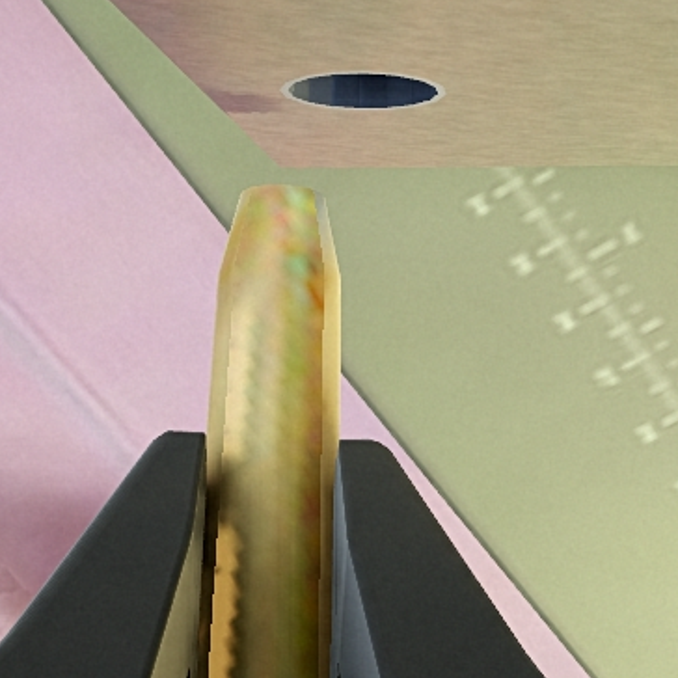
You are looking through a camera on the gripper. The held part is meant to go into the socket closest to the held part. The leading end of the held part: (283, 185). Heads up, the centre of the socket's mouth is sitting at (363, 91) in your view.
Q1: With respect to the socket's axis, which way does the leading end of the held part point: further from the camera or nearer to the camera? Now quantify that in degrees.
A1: Further, 6°
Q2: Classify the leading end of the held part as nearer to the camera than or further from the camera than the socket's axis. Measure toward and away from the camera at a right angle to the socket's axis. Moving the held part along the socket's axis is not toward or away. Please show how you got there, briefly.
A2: Leading end at (283, 185), socket at (363, 91)
Gap along the axis ≈ 5.9 mm
Pushed straight in, it lands at (285, 104)
Its miss has a component of 14.7 px further from the camera
Scale that way ≈ 3.12 px/mm
Offset = 14.7 / 3.12 = 4.7 mm
Answer: Further
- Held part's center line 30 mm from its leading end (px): (264, 625)
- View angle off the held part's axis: 74°
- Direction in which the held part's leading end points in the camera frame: [0.04, -0.95, 0.32]
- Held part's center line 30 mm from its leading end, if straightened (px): (271, 624)
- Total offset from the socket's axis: 7.2 mm
